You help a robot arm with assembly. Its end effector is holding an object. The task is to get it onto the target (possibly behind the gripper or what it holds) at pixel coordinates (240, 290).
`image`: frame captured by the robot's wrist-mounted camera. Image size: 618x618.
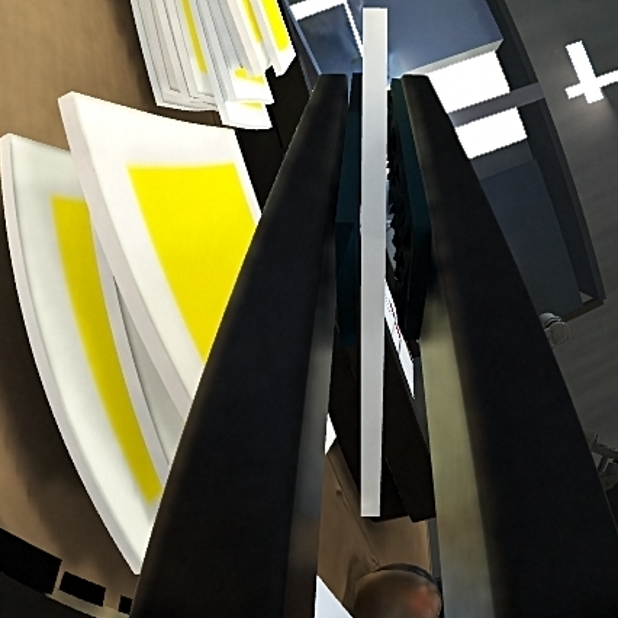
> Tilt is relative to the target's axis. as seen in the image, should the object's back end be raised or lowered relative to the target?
it should be raised.
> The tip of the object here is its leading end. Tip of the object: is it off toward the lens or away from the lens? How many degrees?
Toward the lens, 5°
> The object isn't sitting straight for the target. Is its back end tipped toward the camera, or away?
Away
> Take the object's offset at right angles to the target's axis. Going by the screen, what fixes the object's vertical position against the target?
Bring it lower
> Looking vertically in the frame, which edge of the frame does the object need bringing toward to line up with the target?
The bottom edge
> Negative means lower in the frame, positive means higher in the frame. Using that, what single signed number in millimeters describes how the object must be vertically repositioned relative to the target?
-0.7 mm
